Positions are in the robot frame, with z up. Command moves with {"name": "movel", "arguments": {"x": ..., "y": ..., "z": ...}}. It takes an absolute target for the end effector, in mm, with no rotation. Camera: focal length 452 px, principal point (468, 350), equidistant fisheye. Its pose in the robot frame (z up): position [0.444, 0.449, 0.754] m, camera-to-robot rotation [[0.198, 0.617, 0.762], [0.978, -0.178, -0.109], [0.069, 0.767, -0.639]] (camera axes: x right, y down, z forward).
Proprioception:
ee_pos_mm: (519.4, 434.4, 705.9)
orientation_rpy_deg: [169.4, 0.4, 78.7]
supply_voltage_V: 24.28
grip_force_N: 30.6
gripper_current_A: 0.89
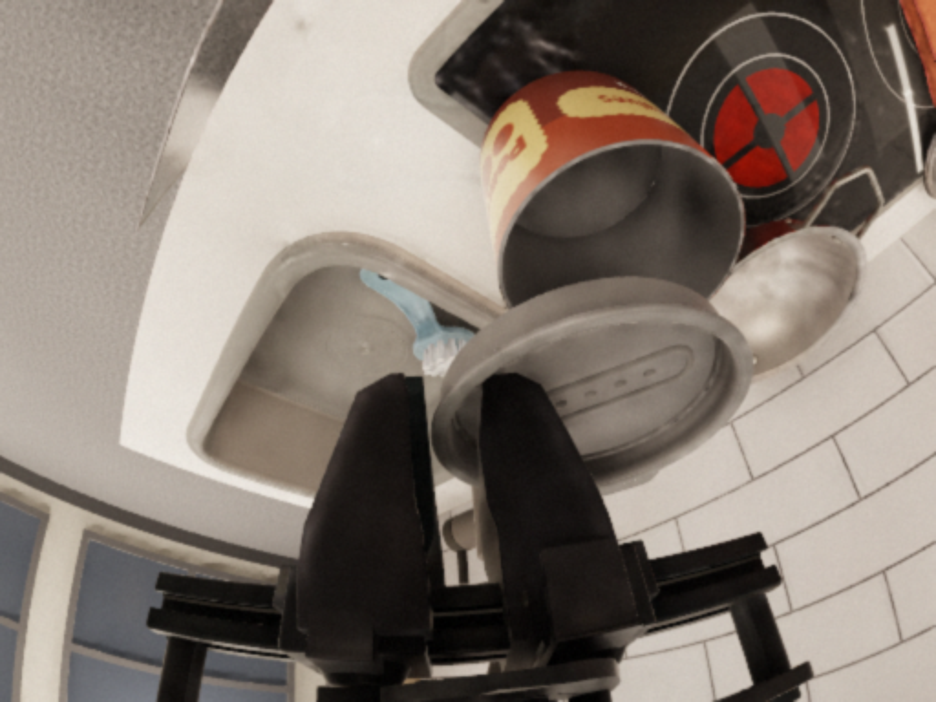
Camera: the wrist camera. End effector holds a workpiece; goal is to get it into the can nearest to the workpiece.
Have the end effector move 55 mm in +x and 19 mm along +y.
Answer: {"name": "movel", "arguments": {"x": 574.4, "y": 453.4, "z": 705.9}}
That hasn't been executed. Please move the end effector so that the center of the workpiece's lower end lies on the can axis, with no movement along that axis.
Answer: {"name": "movel", "arguments": {"x": 513.2, "y": 452.1, "z": 705.9}}
